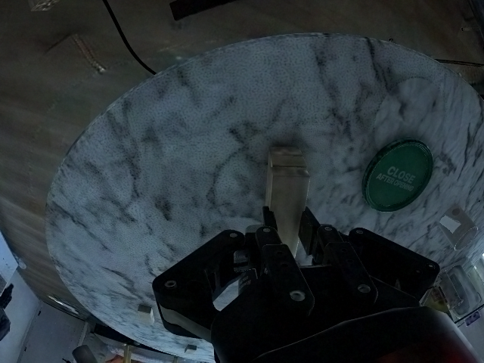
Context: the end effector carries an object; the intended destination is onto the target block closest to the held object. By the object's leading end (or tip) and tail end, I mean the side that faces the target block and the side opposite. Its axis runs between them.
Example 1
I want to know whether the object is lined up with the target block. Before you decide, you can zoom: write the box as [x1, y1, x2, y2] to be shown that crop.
[200, 150, 340, 290]
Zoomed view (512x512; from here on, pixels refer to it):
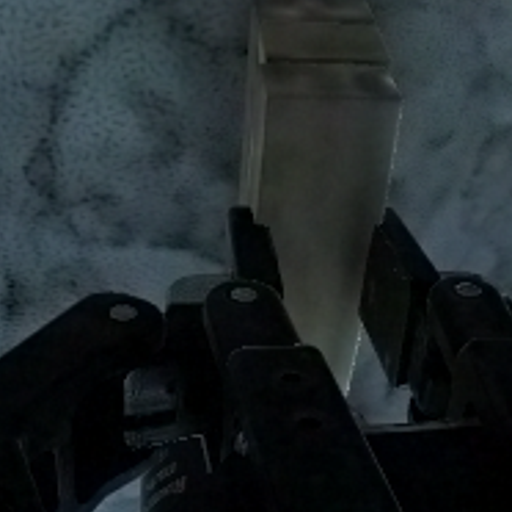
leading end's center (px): [303, 227]
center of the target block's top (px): [310, 209]
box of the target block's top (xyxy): [240, 57, 395, 327]
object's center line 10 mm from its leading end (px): [310, 255]
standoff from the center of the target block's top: 5.2 mm
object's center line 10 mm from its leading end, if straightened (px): [310, 261]
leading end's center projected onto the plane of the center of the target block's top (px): [300, 211]

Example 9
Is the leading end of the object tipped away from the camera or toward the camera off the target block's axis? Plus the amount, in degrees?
8 degrees away

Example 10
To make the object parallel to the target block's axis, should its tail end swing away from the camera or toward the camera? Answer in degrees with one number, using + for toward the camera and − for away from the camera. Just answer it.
-8

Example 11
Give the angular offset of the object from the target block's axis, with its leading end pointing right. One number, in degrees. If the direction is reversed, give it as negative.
-2

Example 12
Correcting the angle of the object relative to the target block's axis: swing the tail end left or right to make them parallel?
left

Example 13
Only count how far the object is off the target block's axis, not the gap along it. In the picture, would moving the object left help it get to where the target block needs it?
No

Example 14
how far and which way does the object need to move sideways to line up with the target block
2.3 mm right
